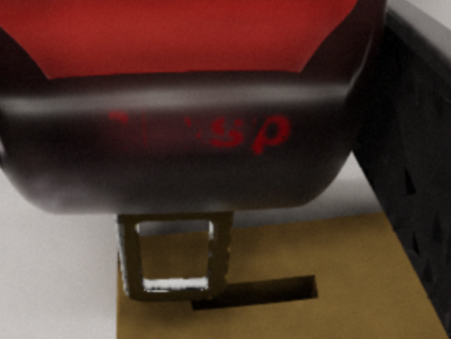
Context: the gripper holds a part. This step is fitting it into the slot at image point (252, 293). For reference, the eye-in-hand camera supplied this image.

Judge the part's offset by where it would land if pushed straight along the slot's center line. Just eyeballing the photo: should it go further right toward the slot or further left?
It should go further right.
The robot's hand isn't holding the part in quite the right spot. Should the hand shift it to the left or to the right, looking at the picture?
It should shift it to the right.
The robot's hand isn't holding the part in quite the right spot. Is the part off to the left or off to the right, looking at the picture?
It's off to the left.
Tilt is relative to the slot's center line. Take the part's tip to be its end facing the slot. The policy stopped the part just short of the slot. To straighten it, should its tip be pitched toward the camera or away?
Its tip should be pitched away from the camera.
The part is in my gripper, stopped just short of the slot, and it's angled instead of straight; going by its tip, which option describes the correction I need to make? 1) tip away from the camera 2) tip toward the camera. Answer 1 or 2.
1
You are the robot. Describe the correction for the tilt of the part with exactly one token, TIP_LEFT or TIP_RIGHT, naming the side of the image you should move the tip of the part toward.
TIP_RIGHT
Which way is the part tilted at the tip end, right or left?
Left
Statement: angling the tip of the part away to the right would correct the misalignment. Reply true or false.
true
